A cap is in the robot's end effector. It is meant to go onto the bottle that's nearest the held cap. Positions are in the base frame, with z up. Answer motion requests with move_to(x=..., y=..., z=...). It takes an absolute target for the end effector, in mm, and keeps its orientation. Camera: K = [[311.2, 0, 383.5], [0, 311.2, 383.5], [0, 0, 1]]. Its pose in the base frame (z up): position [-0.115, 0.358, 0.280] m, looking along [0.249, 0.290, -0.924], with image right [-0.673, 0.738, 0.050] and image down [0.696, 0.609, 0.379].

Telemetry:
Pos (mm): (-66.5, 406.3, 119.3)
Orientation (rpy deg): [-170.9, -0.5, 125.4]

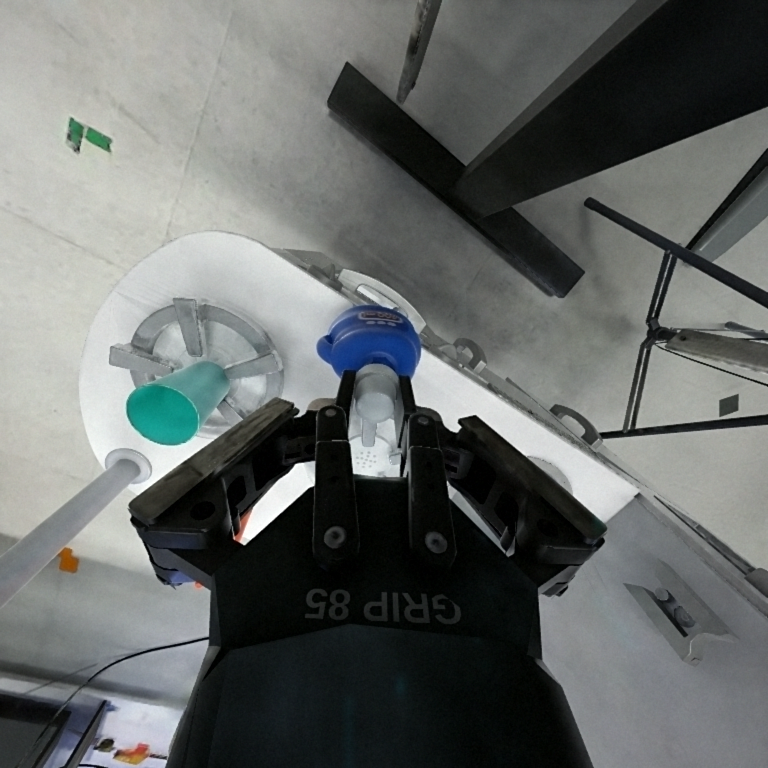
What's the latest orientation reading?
[-170.9, -0.5, 125.4]
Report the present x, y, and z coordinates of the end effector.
(-66.5, 406.3, 119.3)
